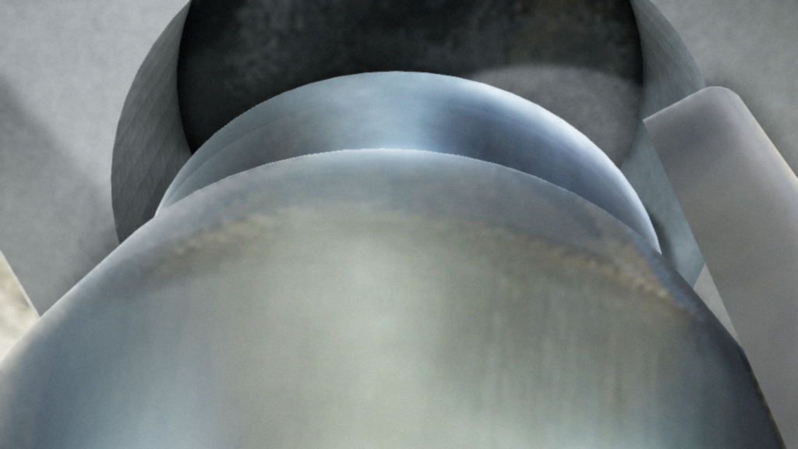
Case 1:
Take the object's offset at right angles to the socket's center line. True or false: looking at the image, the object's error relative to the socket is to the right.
False
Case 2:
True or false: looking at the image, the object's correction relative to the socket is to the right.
True
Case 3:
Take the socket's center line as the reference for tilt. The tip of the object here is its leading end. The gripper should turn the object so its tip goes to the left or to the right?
So the tip goes to the left.
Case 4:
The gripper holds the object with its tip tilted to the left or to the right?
The tip is tilted to the right.
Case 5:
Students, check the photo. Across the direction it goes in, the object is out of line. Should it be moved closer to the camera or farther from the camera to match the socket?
Closer
